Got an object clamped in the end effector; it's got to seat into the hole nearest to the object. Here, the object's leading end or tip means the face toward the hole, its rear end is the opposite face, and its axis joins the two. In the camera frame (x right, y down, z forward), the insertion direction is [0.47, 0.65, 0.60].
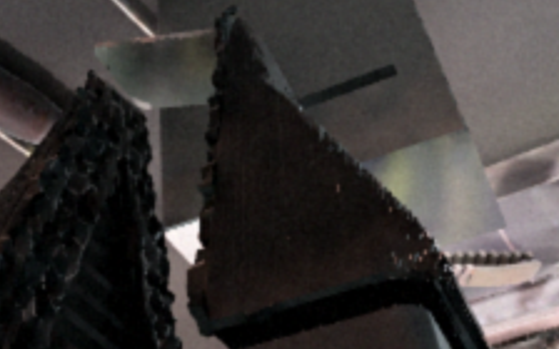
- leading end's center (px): (202, 102)
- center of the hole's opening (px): (324, 95)
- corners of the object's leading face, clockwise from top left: (142, 104), (270, 93), (268, 100), (139, 110)
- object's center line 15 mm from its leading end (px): (166, 54)
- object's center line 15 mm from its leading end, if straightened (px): (166, 54)
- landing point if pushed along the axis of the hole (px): (241, 157)
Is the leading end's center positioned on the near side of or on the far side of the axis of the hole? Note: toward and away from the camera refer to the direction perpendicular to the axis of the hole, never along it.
near side
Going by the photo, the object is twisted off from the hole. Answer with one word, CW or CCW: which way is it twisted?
CW
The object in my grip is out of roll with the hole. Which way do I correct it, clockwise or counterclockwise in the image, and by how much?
Counterclockwise, by 20.4°.
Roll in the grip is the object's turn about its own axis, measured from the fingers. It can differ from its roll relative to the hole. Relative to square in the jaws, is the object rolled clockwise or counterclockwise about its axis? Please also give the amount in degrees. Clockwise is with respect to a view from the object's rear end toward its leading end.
21.1 deg clockwise
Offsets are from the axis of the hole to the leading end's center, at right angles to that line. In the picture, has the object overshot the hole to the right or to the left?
It has overshot to the left.
